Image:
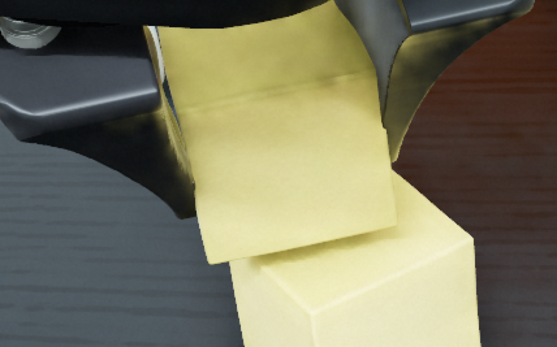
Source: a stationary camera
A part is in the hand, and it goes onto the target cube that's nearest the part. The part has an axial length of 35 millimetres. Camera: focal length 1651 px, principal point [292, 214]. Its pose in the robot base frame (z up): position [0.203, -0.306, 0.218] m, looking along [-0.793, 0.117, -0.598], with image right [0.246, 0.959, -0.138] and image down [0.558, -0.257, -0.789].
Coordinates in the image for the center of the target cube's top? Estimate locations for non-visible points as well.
[344, 228]
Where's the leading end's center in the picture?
[288, 188]
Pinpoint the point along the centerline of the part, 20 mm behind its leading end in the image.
[274, 102]
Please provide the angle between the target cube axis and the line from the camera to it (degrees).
52.5
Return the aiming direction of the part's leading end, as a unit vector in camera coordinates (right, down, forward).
[0.12, 0.74, 0.66]
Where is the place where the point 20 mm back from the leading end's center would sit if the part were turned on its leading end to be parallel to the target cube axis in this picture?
[272, 97]
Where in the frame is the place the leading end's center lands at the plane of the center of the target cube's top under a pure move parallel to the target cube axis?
[293, 217]
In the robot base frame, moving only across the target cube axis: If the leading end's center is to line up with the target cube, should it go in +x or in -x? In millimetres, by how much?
7.1 mm +x
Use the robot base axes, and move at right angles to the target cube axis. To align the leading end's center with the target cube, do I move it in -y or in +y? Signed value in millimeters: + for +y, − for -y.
7.8
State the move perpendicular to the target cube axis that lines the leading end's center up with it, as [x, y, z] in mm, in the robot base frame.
[7.1, 7.8, 0.0]
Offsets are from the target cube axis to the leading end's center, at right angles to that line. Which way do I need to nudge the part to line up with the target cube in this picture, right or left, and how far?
Right, 8.8 mm
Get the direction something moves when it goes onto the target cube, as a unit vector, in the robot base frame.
[0.00, 0.00, -1.00]
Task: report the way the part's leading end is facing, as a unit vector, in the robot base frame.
[-0.08, 0.01, -1.00]
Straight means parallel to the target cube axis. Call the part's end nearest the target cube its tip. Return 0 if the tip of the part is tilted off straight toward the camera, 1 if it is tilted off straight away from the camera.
1
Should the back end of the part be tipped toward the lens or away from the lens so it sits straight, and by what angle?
Away from the lens, 4.6°
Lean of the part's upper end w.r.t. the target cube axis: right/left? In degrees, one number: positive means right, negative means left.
0.4
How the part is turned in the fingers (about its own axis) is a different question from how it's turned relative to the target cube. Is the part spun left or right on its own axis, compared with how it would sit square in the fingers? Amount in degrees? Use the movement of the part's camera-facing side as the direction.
2.5° left
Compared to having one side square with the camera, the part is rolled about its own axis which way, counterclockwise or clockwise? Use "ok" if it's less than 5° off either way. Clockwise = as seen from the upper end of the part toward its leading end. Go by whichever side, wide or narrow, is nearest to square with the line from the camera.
ok
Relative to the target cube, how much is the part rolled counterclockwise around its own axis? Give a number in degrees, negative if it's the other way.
-20.3
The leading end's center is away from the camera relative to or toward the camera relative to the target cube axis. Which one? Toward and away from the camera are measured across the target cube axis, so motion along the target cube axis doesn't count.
away
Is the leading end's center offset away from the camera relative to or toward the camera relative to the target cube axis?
away
